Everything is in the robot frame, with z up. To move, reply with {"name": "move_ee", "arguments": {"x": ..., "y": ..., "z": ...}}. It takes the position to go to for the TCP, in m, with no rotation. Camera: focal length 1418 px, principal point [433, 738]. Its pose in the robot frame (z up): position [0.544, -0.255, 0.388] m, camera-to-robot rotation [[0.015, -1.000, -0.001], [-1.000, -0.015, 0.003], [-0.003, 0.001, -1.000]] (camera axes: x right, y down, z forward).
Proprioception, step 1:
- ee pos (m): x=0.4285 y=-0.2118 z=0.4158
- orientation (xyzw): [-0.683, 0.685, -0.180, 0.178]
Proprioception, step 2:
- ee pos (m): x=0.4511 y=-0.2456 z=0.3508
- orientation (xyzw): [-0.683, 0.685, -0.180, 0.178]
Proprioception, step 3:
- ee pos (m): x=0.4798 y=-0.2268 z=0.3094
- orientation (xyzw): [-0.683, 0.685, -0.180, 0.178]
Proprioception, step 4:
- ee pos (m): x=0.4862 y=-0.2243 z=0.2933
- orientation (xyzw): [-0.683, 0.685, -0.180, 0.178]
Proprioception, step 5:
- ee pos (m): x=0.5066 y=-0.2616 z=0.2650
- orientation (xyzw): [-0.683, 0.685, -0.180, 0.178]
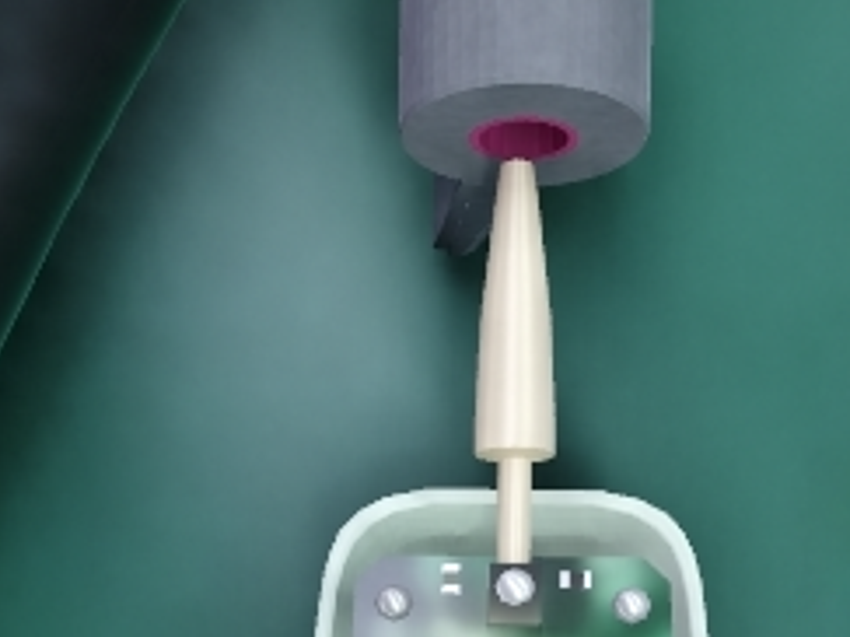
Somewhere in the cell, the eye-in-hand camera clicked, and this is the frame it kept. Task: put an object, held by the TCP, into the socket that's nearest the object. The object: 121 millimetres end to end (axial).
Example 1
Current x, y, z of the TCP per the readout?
x=0.5066 y=-0.2616 z=0.2650

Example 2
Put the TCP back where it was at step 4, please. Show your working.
Now at x=0.5066 y=-0.2616 z=0.2650
Move by x=-0.0204 y=0.0373 z=0.0283
x: 0.5066 - 0.0204 = 0.4862
y: -0.2616 + 0.0373 = -0.2243
z: 0.2650 + 0.0283 = 0.2933
=> {"name": "move_ee", "arguments": {"x": 0.4862, "y": -0.2243, "z": 0.2933}}

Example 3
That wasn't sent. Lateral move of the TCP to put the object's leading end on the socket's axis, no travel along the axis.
{"name": "move_ee", "arguments": {"x": 0.5066, "y": -0.2620, "z": 0.2674}}
